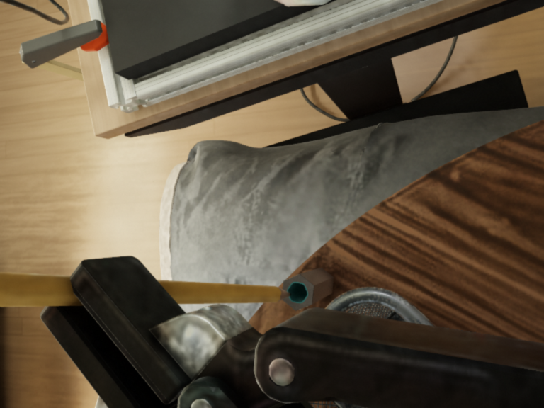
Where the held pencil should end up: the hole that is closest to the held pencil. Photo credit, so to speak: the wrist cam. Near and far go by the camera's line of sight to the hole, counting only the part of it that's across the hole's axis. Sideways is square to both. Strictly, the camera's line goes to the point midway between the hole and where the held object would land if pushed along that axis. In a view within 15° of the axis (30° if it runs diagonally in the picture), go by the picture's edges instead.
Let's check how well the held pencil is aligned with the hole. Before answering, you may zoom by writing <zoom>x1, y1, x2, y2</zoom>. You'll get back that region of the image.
<zoom>250, 230, 350, 330</zoom>
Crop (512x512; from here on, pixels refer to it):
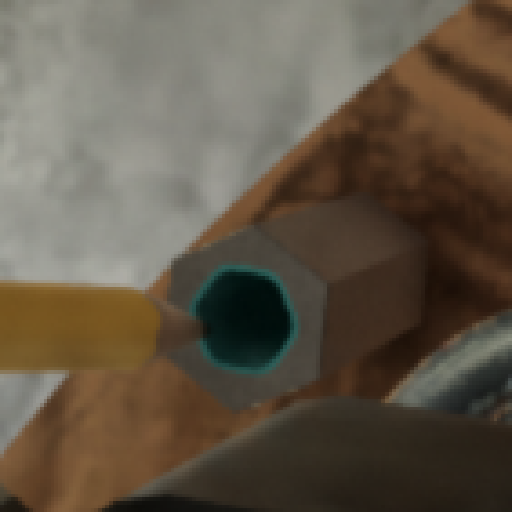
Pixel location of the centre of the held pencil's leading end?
(207, 330)
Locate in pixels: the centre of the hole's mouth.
(243, 319)
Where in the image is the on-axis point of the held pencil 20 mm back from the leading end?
(109, 328)
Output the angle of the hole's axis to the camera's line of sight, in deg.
18 degrees
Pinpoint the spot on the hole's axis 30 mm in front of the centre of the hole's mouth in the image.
(141, 363)
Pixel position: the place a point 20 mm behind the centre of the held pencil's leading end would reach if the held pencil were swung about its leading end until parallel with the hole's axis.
(138, 359)
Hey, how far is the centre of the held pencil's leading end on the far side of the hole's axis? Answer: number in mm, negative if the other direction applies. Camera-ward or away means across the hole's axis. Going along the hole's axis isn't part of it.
+3
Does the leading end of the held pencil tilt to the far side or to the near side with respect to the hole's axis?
Near side
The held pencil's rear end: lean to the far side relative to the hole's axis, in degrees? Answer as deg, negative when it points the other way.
+4
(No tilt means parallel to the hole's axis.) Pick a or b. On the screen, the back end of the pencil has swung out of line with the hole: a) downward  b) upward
b
